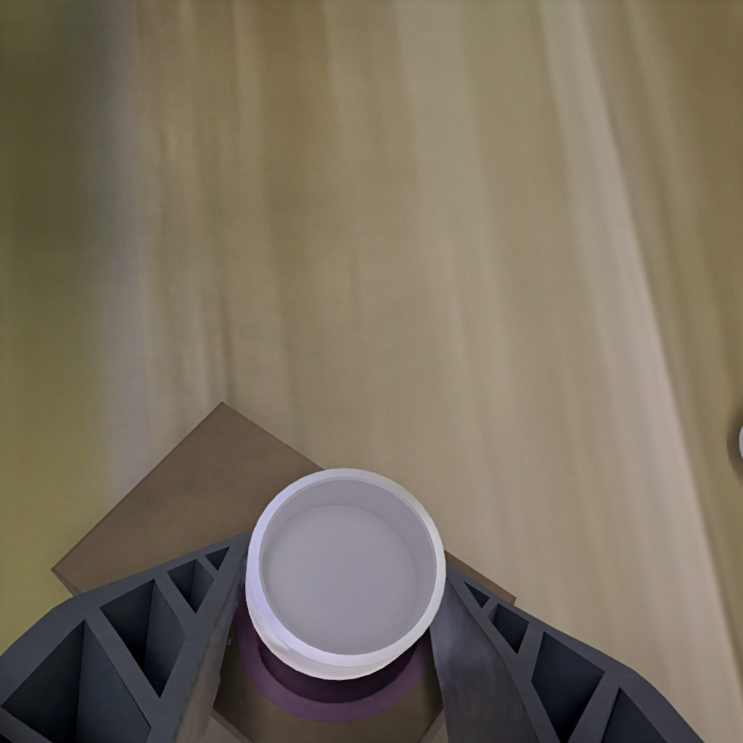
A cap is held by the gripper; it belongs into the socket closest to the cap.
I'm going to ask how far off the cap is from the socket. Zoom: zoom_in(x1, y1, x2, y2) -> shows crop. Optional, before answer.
zoom_in(140, 320, 560, 740)
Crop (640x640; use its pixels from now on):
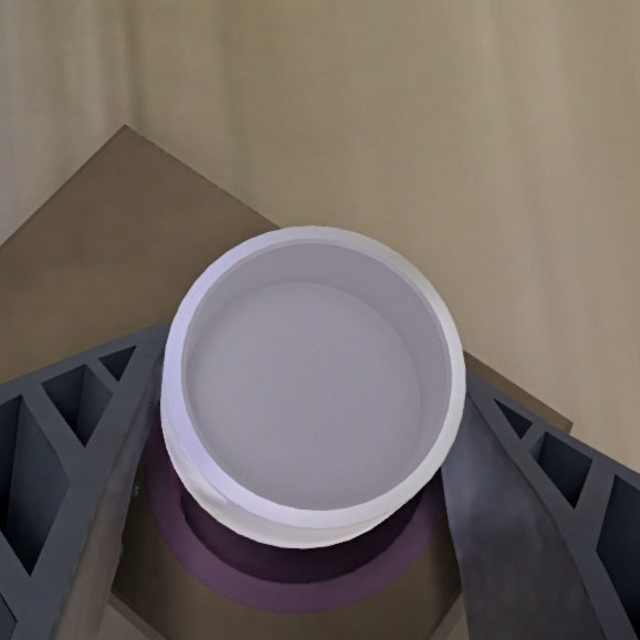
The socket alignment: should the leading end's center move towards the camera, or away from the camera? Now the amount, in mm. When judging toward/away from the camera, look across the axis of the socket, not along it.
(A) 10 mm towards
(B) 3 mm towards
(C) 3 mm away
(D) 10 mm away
C
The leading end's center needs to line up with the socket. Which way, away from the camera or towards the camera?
Away
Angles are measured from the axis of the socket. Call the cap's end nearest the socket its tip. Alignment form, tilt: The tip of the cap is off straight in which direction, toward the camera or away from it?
The tip is off straight by 10.3° away from the camera.
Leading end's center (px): (299, 403)
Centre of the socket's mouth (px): (299, 448)
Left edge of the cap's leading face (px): (160, 422)
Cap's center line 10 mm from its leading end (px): (312, 379)
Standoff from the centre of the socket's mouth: 21 mm
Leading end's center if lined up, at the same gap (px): (288, 376)
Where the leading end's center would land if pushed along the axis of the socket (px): (309, 472)
